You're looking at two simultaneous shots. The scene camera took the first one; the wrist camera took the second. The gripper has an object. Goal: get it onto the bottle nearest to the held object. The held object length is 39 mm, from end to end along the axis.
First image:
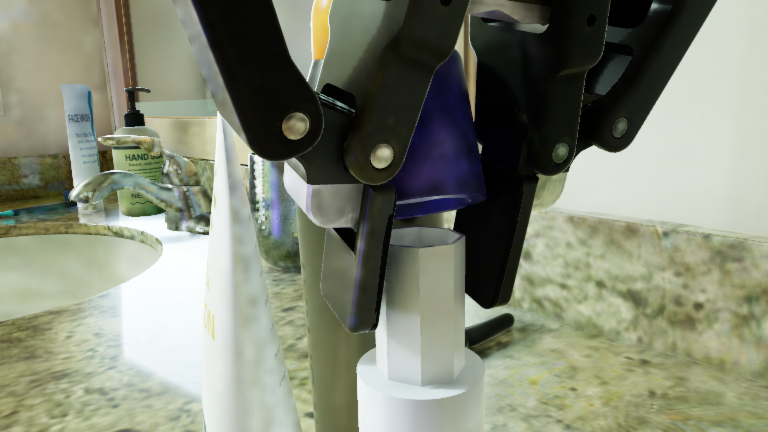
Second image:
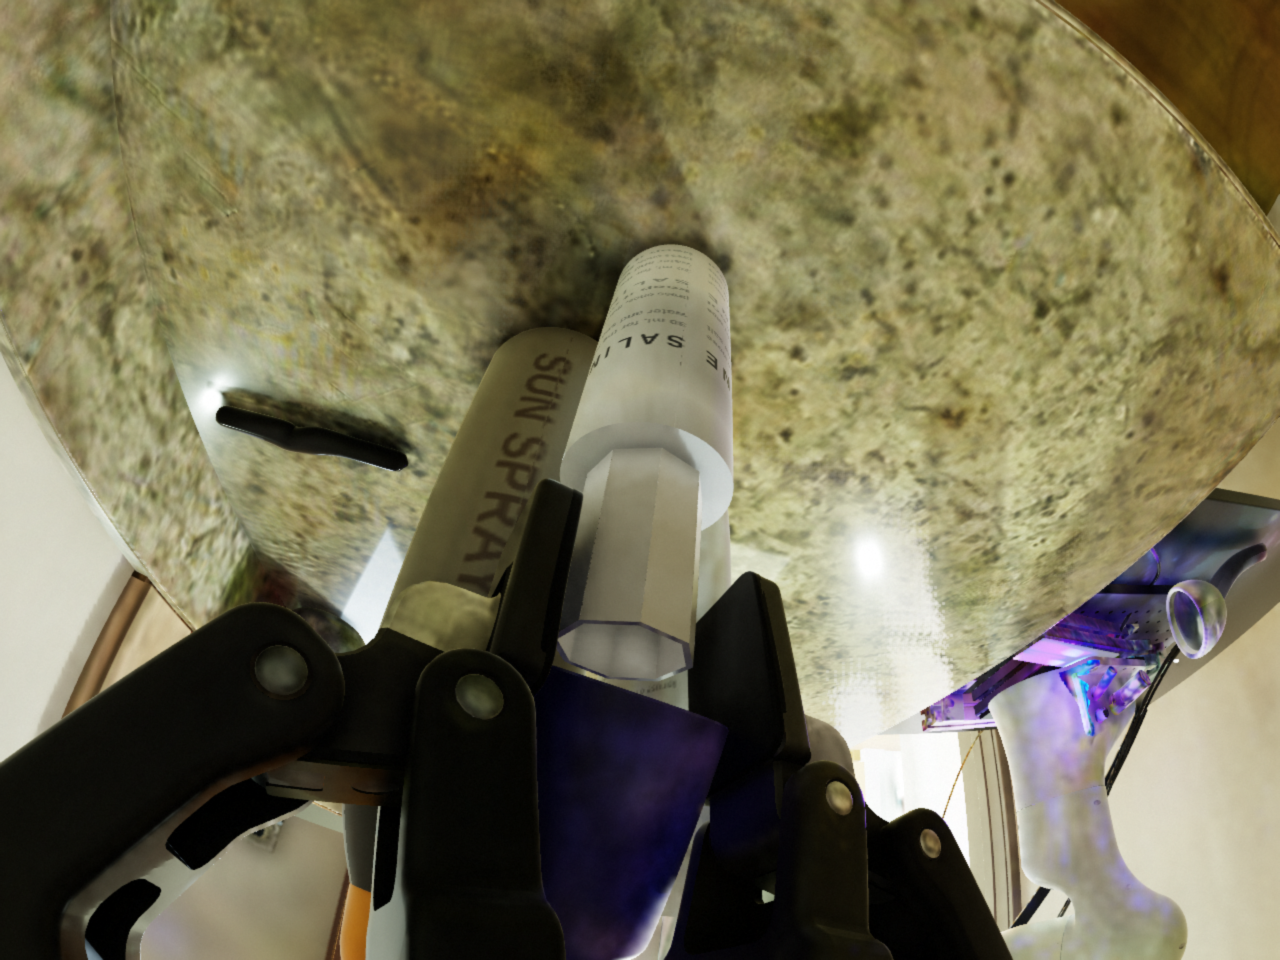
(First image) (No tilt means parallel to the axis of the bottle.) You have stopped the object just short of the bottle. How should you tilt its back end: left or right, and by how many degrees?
Right, 7°
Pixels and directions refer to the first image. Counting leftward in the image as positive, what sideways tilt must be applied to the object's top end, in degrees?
-7°
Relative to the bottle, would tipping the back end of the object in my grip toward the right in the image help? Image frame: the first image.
Yes
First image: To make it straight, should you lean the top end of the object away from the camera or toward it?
toward
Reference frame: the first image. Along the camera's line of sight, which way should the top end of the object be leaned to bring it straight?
Toward the camera
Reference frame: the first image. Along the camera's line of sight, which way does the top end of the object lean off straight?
Away from the camera
